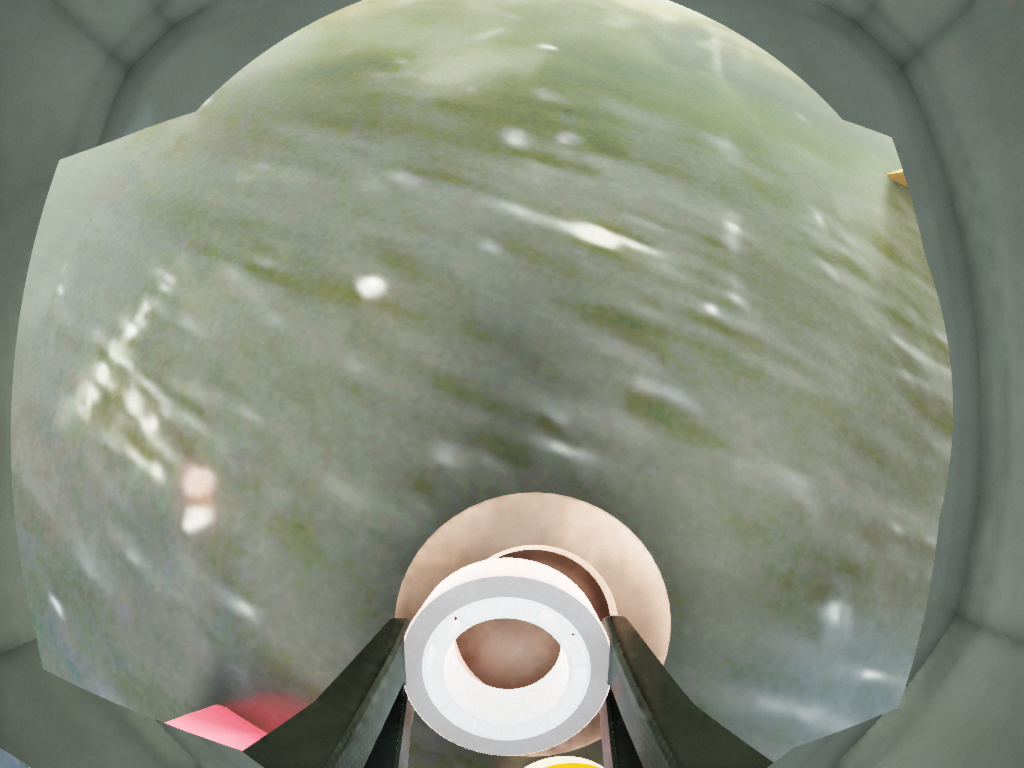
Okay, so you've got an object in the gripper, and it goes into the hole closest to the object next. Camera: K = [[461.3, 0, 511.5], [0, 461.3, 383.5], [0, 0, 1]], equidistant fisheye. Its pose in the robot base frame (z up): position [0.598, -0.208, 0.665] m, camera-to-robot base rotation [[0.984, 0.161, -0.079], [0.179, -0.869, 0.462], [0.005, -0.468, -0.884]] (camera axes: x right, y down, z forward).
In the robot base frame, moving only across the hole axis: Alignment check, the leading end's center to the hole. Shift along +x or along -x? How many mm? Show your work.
Move right ≈ 7.2 mm, along [0.98, 0.18, 0.00]
Move toward the bottom of the picture ≈ -3.9 mm, along [0.18, -0.98, 0.00]
x: 7.2 × 0.98 + -3.9 × 0.18 = 6.4 mm
Answer: +x, 6.4 mm
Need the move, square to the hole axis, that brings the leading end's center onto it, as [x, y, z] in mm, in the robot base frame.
[6.4, 5.2, 0.0]
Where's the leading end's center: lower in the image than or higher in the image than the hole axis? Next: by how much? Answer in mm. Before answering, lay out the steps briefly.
Leading end at (507, 644), hole at (534, 625)
Gap along the axis ≈ 14.4 mm
Pushed straight in, it lands at (507, 640)
Its miss has a component of 14.0 px toward the bottom of the picture
Scale that way ≈ 3.56 px/mm
Offset = 14.0 / 3.56 = 3.9 mm
Answer: lower, 3.9 mm
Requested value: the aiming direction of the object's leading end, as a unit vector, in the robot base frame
[-0.04, 0.30, -0.95]
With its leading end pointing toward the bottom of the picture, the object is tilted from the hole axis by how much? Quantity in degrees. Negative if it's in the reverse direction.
-18
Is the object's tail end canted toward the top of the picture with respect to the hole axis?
no
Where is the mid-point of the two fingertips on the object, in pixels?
(507, 635)
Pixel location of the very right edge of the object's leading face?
(599, 641)
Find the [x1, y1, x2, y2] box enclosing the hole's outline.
[449, 544, 618, 706]
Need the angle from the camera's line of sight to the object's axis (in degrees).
22°
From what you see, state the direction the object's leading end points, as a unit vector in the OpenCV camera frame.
[0.01, 0.18, 0.98]
